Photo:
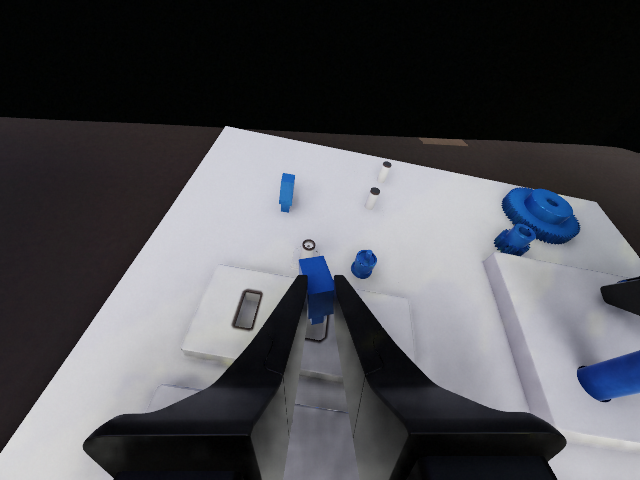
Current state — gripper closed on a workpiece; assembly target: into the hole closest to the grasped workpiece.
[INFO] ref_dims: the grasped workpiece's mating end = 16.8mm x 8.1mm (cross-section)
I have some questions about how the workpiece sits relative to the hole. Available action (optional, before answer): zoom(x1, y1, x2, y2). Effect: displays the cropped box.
zoom(260, 270, 390, 400)
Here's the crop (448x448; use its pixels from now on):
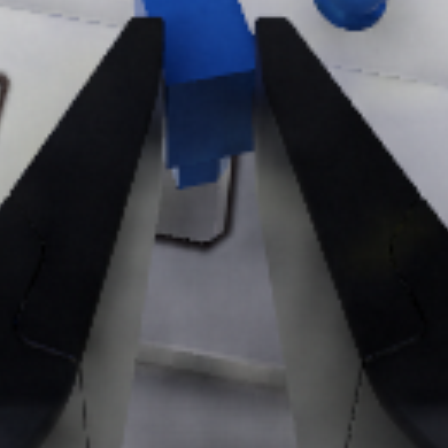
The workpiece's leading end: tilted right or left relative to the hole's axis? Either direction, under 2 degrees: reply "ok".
Right
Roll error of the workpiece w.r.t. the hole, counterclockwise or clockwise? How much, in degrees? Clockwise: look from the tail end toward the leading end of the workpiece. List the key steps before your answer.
Across its leading end, its midline runs from (164, 140) to (217, 129)
Matched to the hole, that would run from (164, 132) to (218, 137)
So it's rolled about 20° counterclockwise
Answer: Counterclockwise, 20 degrees
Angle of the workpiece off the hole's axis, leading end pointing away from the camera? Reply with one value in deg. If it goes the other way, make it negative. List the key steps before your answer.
Leading end at (191, 134)
20 mm back along its center line: (193, 44)
If it were straight, that would be at (212, 67)
The difference has a component of 17.5 px away from the camera
At about 6.71 px/mm, that's 17.5 / 6.71 = 2.6 mm
Its tail end leans asin(2.6 / 20) = 7° that way, so its leading end points towards the camera
Answer: -7
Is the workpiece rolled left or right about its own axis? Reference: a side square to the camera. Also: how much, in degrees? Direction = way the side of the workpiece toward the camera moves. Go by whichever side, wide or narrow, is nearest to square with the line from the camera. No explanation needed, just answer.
Right, 15 degrees
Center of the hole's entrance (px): (194, 175)
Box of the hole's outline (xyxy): [151, 113, 233, 240]
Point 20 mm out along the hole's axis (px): (214, 119)
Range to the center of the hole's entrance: 15.4 cm
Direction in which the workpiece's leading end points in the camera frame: [-0.03, 0.76, 0.65]
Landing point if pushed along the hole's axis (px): (179, 173)
